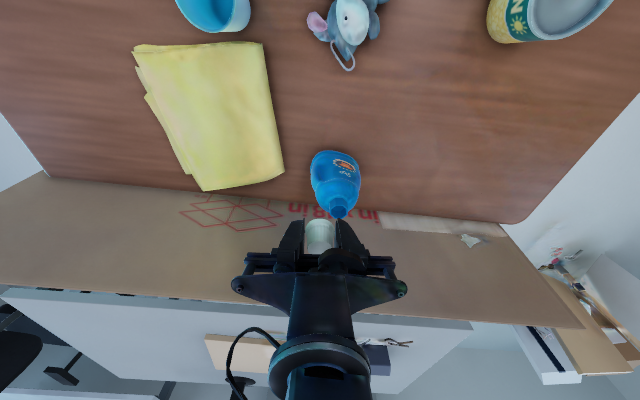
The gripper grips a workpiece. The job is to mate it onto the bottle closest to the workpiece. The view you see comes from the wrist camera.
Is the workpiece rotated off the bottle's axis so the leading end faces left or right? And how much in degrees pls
Left, 1 degree
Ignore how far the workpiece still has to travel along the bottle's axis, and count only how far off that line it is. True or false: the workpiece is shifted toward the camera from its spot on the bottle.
True
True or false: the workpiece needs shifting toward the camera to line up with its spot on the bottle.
False
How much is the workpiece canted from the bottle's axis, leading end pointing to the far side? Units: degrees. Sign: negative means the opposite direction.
0
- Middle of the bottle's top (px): (338, 211)
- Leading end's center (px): (319, 228)
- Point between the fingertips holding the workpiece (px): (320, 231)
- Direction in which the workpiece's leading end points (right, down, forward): [0.01, -0.58, 0.81]
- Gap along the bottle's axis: 36.0 mm
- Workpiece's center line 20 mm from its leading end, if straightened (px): (319, 245)
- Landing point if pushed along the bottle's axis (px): (320, 205)
